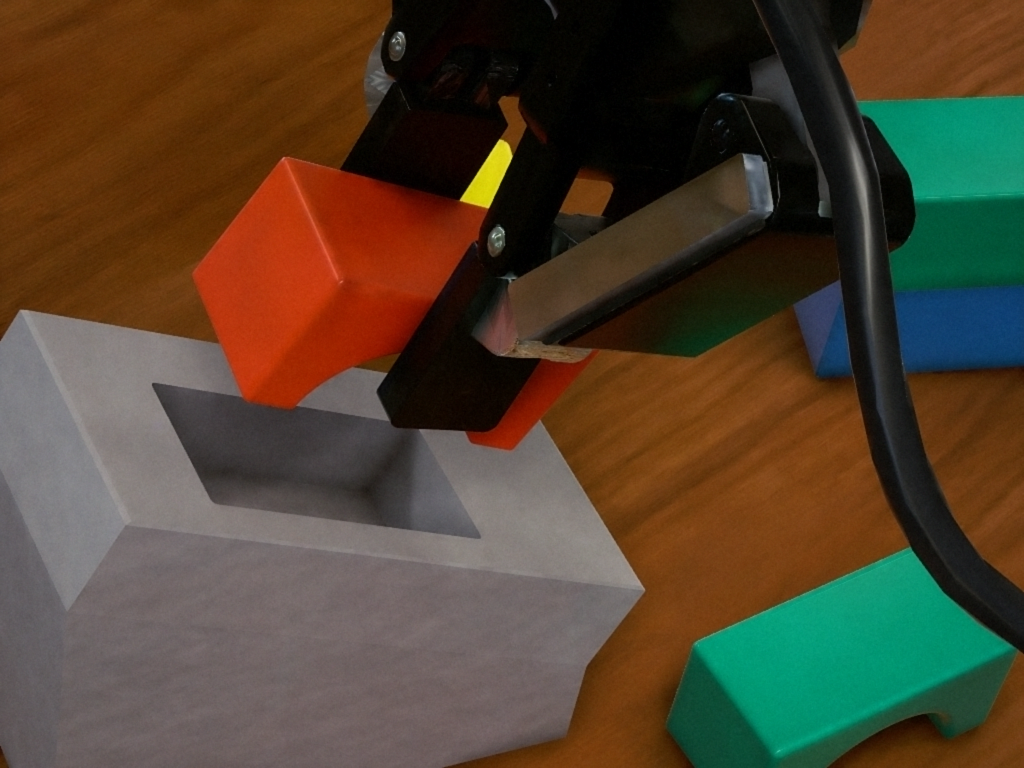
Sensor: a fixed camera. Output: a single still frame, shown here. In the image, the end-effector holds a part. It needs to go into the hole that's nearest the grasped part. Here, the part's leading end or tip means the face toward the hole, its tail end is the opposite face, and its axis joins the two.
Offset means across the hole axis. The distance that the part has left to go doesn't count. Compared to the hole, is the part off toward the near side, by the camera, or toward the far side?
Toward the near side, 5.5 mm.

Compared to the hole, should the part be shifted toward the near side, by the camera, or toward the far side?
Toward the far side, 5.5 mm.

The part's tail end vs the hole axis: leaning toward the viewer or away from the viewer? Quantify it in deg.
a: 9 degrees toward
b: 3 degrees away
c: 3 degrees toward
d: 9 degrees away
c

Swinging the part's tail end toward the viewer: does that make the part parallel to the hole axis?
No

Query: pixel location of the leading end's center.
(353, 365)

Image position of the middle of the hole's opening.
(319, 462)

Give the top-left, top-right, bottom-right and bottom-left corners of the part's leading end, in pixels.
(188, 273), (454, 331), (512, 454), (242, 403)

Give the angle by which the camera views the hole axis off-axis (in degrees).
60

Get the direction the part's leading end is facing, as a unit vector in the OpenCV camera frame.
[-0.58, 0.65, 0.49]

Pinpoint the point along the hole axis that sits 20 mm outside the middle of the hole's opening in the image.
(377, 380)

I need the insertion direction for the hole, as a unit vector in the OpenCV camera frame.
[-0.53, 0.72, 0.45]

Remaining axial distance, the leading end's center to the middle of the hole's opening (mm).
22.6 mm

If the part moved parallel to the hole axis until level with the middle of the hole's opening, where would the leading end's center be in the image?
(288, 459)
